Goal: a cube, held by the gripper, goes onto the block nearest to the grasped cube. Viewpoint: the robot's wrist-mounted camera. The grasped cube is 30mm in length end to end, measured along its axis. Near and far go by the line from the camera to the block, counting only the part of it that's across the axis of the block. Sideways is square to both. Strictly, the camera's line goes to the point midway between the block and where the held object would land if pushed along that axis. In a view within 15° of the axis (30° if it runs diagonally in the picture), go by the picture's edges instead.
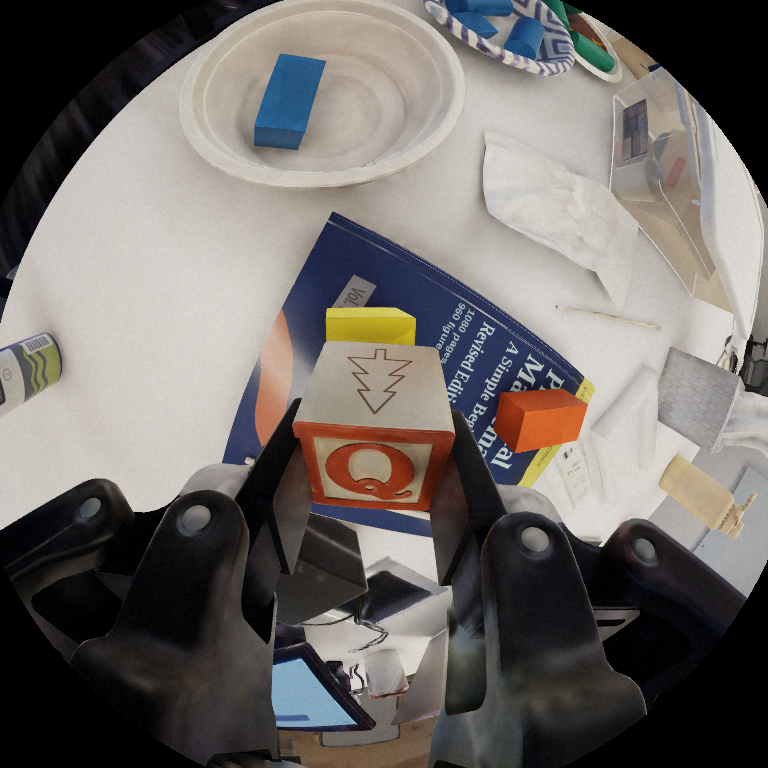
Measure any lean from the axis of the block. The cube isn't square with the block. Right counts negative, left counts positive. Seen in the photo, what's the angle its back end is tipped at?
18°
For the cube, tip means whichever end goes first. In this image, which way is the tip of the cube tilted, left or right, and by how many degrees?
Right, 18 degrees
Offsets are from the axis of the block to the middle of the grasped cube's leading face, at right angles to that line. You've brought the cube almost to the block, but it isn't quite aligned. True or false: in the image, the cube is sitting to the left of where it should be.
True
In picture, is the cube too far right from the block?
No
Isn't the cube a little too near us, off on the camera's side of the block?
No
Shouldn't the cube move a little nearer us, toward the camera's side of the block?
Yes
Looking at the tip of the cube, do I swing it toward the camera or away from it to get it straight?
Away
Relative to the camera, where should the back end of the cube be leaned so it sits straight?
Toward the camera
